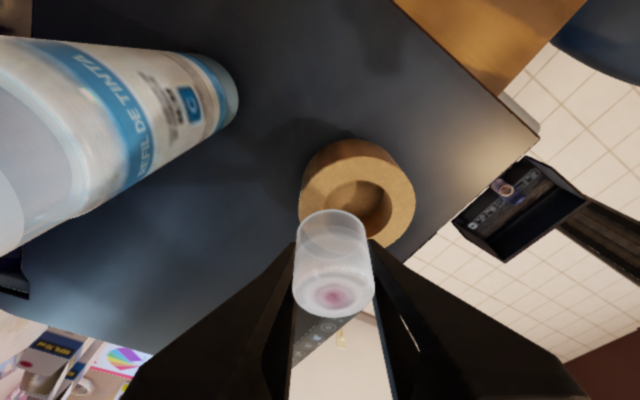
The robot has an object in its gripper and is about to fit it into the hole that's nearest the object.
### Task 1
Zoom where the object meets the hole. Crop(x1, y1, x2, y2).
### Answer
crop(230, 130, 410, 310)
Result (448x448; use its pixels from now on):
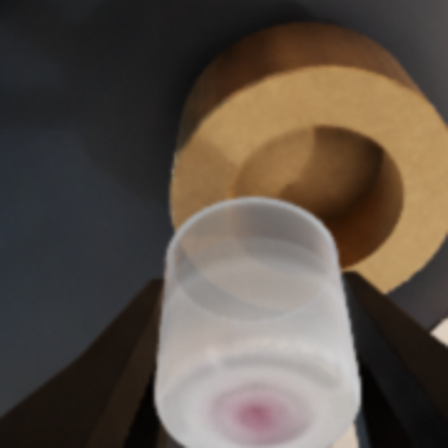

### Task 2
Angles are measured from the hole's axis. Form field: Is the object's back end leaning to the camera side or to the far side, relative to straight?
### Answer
The back end leans 3° to the far side.

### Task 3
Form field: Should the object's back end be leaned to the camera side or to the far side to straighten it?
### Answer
The back end should be leaned 3° to the camera side.

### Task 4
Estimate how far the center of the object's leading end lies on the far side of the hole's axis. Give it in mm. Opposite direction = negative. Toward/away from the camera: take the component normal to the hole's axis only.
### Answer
3.5

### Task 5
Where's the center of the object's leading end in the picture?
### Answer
(251, 265)

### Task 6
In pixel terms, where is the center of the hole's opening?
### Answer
(314, 205)

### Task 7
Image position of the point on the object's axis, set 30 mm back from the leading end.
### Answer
(257, 389)

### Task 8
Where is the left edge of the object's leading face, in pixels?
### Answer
(168, 275)

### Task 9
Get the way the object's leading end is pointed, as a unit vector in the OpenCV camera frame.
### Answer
[0.01, -0.55, 0.84]

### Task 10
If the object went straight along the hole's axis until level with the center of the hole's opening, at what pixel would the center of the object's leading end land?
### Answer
(249, 228)

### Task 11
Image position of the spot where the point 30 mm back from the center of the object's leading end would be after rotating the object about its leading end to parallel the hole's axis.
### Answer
(259, 381)
